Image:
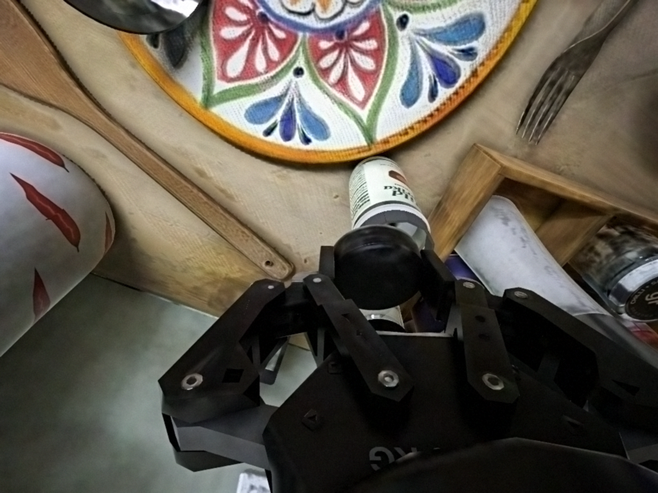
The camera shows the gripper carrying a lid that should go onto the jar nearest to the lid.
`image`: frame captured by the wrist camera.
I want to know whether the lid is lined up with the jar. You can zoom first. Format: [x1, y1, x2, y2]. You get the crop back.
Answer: [270, 140, 460, 330]
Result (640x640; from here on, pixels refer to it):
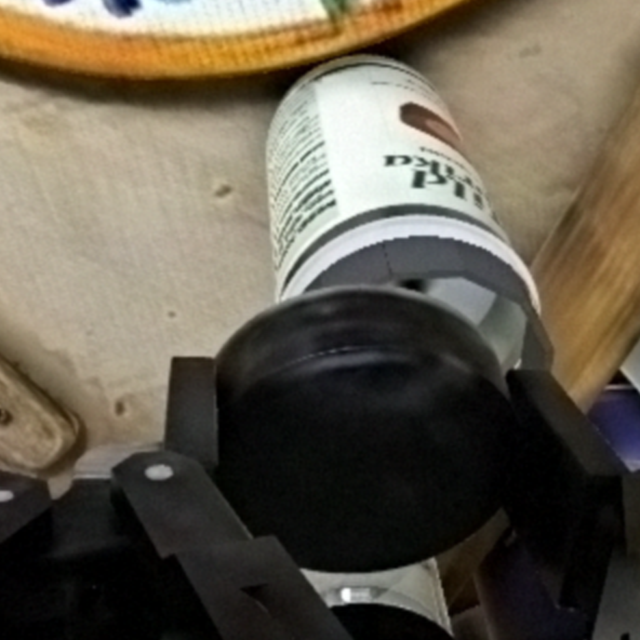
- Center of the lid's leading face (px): (350, 406)
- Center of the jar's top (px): (418, 383)
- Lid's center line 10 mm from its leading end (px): (357, 447)
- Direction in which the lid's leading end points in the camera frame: [0.01, -0.62, 0.78]
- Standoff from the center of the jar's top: 0.0025 m
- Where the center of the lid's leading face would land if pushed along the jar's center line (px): (348, 398)
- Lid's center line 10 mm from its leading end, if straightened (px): (356, 444)

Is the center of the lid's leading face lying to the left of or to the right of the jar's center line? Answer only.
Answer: Left

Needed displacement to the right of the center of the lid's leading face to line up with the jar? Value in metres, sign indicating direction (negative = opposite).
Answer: 0.0121

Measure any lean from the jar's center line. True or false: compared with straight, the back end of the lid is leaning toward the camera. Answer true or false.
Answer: false

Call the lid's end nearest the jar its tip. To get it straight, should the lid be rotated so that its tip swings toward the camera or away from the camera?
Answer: Away from the camera
